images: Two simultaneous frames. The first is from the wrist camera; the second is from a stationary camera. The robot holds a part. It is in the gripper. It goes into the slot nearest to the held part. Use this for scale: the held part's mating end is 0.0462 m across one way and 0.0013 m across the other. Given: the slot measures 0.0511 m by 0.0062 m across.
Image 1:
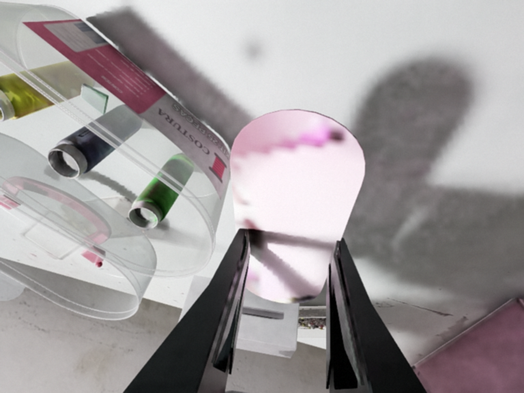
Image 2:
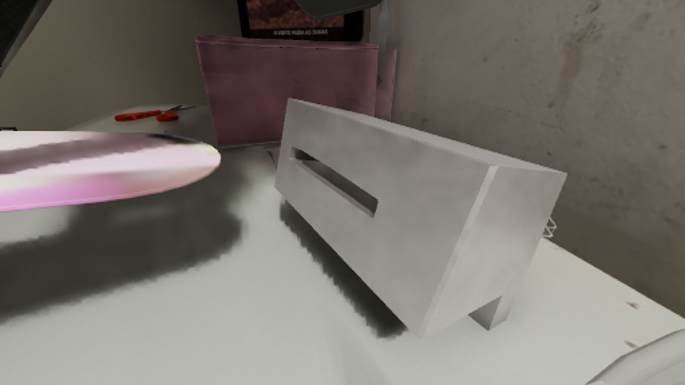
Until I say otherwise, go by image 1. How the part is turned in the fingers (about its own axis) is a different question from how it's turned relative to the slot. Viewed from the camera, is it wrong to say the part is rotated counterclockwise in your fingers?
Yes
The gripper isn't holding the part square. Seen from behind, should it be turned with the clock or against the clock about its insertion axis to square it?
It should be turned against the clock.
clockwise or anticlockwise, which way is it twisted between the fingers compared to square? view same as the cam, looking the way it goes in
clockwise
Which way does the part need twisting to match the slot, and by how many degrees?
Counterclockwise, 1.7°
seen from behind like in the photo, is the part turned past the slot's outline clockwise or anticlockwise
clockwise
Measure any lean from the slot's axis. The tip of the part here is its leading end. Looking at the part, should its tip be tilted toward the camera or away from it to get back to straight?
away
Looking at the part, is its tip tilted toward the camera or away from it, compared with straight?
toward
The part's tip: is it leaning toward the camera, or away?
toward
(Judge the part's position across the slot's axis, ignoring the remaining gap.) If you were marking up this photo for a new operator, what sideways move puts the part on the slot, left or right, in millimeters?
Left, 19.0 mm
